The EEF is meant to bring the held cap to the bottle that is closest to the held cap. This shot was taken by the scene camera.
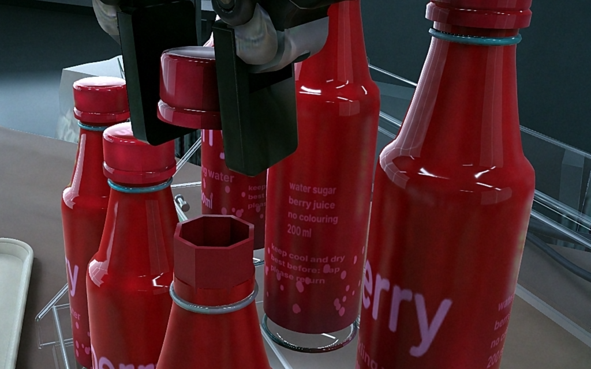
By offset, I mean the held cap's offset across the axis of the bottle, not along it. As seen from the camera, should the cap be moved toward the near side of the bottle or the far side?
near
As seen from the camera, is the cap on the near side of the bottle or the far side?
far
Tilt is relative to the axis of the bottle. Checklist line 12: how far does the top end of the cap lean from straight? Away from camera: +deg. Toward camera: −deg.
3.9°
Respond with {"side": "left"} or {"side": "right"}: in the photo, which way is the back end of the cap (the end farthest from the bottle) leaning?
{"side": "right"}
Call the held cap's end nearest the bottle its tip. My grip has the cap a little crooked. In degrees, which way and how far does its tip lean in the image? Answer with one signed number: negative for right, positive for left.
1.9°
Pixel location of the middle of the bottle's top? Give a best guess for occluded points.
x=214, y=230
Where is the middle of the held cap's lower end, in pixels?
x=212, y=117
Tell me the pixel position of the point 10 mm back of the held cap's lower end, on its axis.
x=213, y=80
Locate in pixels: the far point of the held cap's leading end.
x=212, y=106
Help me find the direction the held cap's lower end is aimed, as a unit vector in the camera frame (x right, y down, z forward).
[-0.07, 0.95, 0.30]
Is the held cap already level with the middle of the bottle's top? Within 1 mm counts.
no
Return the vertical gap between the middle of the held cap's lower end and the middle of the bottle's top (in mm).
33.3 mm
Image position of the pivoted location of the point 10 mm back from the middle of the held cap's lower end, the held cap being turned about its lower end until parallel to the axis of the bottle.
x=212, y=81
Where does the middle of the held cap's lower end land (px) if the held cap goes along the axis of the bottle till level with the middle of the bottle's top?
x=212, y=228
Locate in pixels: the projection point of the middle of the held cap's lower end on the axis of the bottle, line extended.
x=215, y=119
